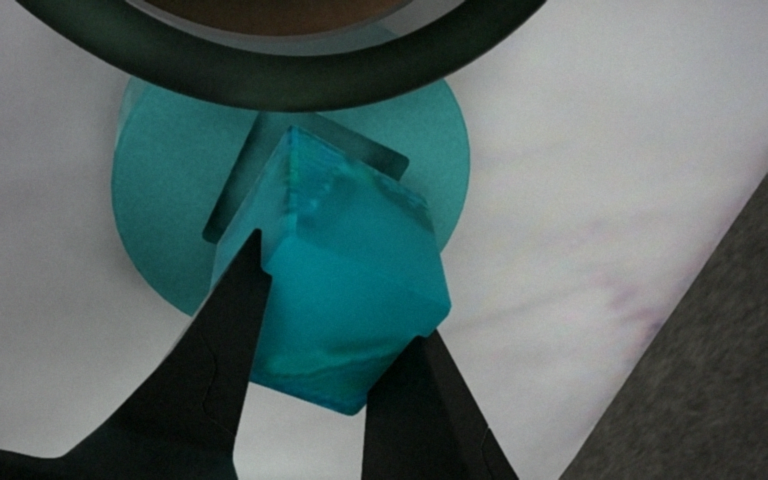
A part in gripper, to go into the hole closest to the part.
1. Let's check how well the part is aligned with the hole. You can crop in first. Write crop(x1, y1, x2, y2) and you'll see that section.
crop(90, 50, 470, 430)
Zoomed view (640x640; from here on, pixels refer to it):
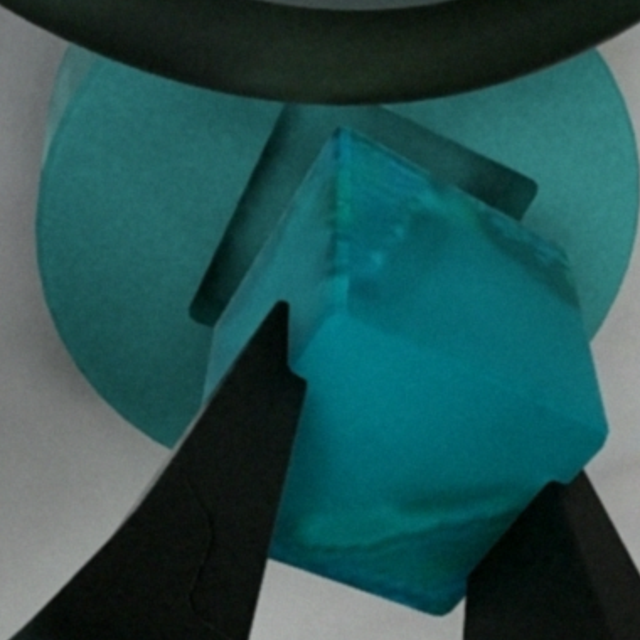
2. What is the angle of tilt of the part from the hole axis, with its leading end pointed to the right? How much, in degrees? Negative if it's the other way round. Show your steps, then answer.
Leading end at [387, 286]
30 mm back along its center line: [396, 422]
If it were straight, that would be at [438, 403]
The difference has a component of 46.5 px to the left
At about 8.11 px/mm, that's 46.5 / 8.11 = 5.7 mm
Its rear end leans asin(5.7 / 30) = 11° that way, so its leading end points to the right
=> 11
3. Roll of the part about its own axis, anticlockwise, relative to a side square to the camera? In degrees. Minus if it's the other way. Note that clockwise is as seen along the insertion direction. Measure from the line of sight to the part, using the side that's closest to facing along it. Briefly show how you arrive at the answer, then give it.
Across its leading end, its midline runs from [267, 227] to [495, 340]
Square to the camera, that would run from [251, 295] to [519, 278]
So it's rolled about 35° clockwise
=> -35
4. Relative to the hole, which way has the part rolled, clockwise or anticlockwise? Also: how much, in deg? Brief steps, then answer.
Across its leading end, its midline runs from [267, 227] to [495, 340]
Matched to the hole, that would run from [264, 231] to [498, 336]
So it's rolled about 3° clockwise
=> 3° clockwise
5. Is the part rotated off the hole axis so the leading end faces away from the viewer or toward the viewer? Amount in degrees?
1° toward
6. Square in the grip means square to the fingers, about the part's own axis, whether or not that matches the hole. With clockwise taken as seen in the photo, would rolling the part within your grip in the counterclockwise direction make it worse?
No
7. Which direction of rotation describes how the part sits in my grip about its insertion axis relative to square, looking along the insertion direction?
Clockwise
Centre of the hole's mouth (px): [363, 248]
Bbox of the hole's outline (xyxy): [176, 68, 542, 394]
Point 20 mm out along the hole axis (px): [390, 312]
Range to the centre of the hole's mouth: 17.0 cm
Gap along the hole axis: 13.3 mm
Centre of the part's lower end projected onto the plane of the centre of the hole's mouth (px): [368, 246]
